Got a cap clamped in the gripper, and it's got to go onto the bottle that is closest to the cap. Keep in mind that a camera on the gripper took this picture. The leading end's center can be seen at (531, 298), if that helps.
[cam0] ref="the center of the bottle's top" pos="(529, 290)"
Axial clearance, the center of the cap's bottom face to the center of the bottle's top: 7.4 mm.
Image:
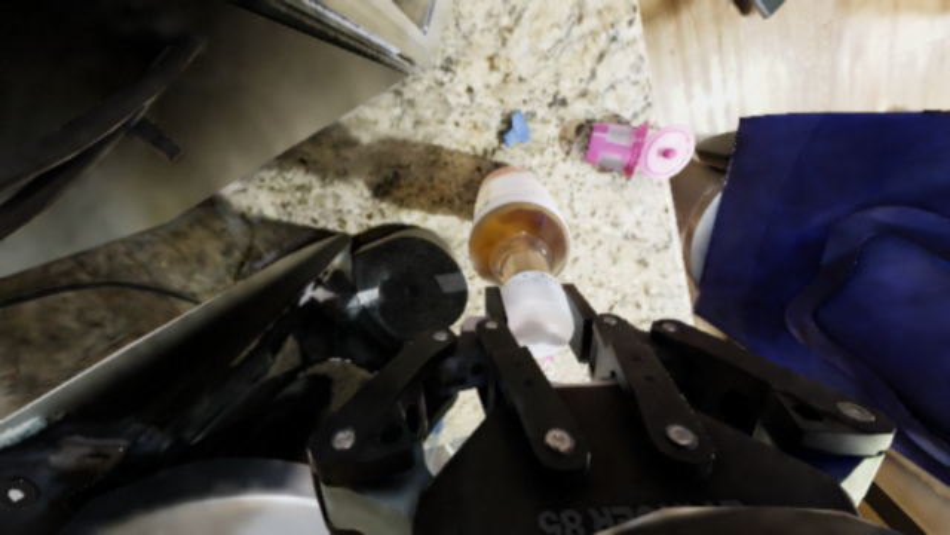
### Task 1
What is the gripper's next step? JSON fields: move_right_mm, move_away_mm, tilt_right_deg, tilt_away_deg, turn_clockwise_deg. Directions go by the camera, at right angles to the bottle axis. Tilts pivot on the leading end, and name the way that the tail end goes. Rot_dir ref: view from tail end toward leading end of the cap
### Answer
{"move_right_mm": -0.2, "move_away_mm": -0.4, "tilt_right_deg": 0, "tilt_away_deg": -5, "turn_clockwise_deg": 0}
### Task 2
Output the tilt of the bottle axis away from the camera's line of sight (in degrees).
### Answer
29
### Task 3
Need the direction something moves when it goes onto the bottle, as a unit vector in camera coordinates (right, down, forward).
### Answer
[0.05, -0.42, 0.91]
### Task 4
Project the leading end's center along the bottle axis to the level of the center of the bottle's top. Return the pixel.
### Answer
(529, 290)
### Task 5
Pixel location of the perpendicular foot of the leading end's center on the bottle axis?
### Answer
(530, 297)
